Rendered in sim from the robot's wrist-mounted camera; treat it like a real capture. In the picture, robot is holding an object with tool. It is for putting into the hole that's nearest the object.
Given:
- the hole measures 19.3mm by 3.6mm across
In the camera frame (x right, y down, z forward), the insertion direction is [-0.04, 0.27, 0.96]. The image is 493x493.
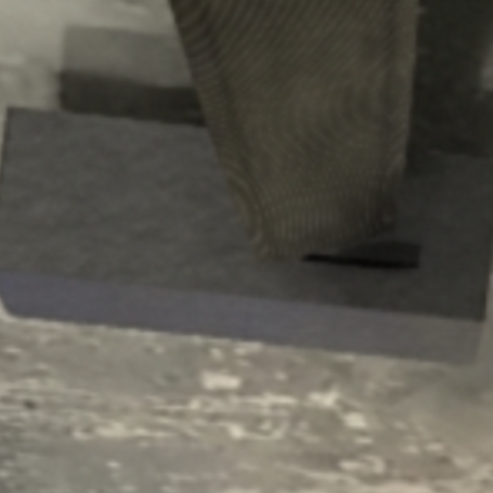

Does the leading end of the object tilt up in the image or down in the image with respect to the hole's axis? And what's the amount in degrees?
0°
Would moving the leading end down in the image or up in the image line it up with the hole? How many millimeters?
Up, 0.1 mm
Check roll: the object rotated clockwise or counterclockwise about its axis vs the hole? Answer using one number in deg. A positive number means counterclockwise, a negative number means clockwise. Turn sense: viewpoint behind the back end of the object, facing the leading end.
21
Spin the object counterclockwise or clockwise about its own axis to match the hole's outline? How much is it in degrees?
Clockwise, 21°
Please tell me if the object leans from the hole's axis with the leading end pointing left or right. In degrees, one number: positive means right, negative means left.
1
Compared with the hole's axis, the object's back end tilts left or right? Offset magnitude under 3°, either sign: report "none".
none
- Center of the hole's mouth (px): (341, 250)
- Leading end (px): (325, 242)
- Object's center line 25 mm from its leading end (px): (319, 192)
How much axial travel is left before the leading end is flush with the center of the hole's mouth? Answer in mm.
Hard to tell when looking along the axis: roughly 0 to 30 mm. A side view would help.
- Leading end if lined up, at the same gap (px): (341, 241)
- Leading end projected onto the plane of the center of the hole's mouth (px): (325, 250)
